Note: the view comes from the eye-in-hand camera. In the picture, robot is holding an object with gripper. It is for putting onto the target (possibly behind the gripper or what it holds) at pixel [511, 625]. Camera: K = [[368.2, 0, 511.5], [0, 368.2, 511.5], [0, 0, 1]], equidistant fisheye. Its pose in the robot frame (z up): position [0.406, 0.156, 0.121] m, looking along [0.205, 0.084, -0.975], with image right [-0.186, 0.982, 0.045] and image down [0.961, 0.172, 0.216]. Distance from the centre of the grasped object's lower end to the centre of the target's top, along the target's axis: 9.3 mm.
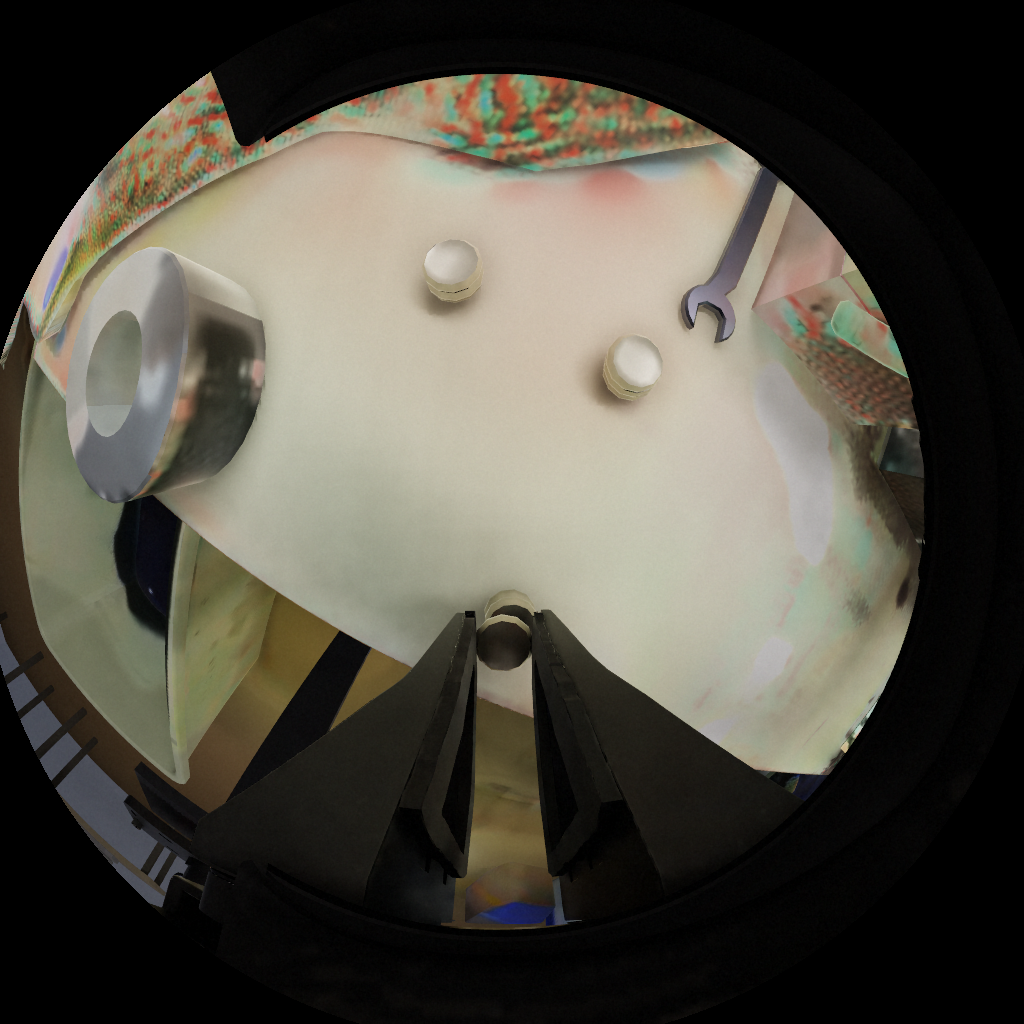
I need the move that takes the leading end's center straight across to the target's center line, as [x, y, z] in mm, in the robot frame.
[-0.4, 2.6, 0.0]
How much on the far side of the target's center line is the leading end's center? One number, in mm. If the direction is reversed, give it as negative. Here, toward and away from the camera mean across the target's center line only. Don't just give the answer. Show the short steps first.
Leading end at [503, 641], target at [511, 625]
Gap along the axis ≈ 9.3 mm
Pushed straight on, it lands at [503, 625]
Its miss has a component of 0.6 px to the near side
Scale that way ≈ 2.82 px/mm
Offset = 0.6 / 2.82 = 0.2 mm
Final answer: -0.2
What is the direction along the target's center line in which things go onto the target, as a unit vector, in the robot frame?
[0.00, 0.00, -1.00]
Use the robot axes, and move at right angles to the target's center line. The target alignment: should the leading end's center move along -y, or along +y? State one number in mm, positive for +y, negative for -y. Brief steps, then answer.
Move right ≈ 2.6 mm, along [-0.24, 0.97, 0.00]
Move to the far side ≈ 0.2 mm, along [0.97, 0.24, 0.00]
y: 2.6 × 0.97 + 0.2 × 0.24 = 2.6 mm
Final answer: +2.6
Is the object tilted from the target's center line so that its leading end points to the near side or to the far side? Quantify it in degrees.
15° to the far side
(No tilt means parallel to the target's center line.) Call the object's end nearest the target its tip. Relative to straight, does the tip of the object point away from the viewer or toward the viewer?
away
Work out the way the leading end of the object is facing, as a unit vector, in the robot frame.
[0.26, 0.06, -0.96]
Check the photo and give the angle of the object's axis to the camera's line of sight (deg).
17
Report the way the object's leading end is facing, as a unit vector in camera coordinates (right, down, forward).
[-0.04, 0.05, 1.00]
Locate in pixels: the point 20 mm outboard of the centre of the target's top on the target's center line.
[515, 663]
